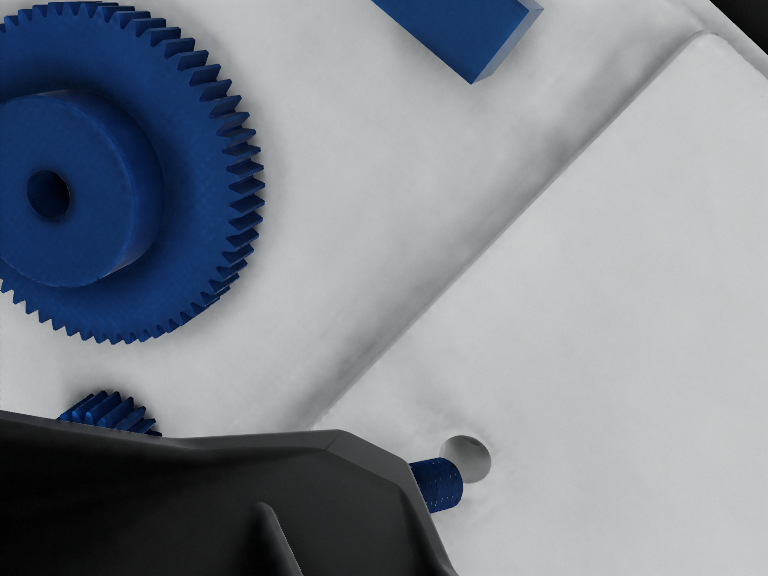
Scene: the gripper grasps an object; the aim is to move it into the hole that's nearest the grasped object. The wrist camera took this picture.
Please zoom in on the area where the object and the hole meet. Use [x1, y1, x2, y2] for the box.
[390, 370, 560, 540]
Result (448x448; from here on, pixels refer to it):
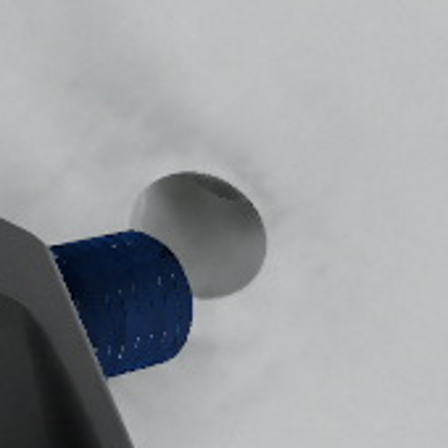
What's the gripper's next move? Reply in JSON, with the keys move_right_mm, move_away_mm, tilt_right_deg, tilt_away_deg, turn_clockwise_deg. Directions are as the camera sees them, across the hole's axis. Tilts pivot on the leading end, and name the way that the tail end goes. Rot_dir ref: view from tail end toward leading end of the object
{"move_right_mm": 1.7, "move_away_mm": 1.1, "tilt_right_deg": 29, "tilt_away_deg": 7, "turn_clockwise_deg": 0}
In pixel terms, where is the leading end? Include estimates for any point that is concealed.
(139, 297)
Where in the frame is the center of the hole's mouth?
(196, 237)
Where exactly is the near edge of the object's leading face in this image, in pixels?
(167, 242)
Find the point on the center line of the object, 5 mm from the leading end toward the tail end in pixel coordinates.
(87, 310)
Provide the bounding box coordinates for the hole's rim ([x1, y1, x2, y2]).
[129, 174, 264, 298]
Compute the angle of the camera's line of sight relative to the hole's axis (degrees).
31.0°
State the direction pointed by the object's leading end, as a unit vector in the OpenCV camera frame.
[0.66, 0.02, 0.75]
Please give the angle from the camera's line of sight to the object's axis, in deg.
38.6°
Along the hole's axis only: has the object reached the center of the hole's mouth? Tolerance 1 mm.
No
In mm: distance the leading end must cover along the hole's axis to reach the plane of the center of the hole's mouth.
11.1 mm
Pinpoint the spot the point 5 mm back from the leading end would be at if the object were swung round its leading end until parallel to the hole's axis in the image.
(119, 340)
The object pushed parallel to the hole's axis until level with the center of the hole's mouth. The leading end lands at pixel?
(178, 211)
